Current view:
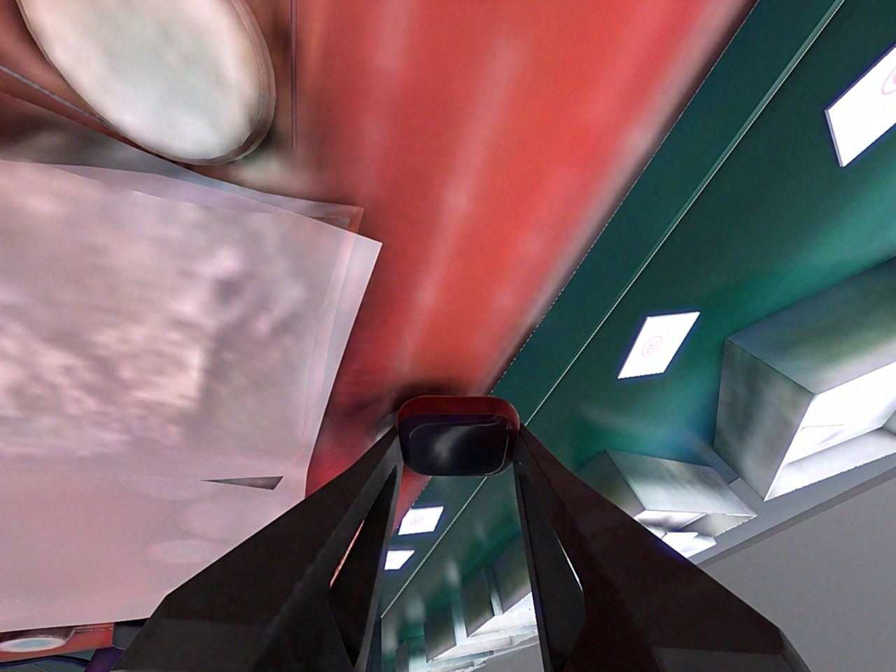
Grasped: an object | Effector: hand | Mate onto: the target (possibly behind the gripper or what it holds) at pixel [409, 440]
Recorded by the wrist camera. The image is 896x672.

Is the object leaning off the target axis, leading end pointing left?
No

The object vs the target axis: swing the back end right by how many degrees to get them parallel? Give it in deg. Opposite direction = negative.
11

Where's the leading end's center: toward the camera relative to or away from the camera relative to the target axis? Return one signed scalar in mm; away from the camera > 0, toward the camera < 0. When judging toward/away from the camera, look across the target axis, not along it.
-15
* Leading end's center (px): (457, 424)
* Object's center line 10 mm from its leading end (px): (457, 447)
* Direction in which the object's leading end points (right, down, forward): [0.02, -0.58, 0.81]
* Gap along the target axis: 7 mm
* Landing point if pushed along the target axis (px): (453, 410)
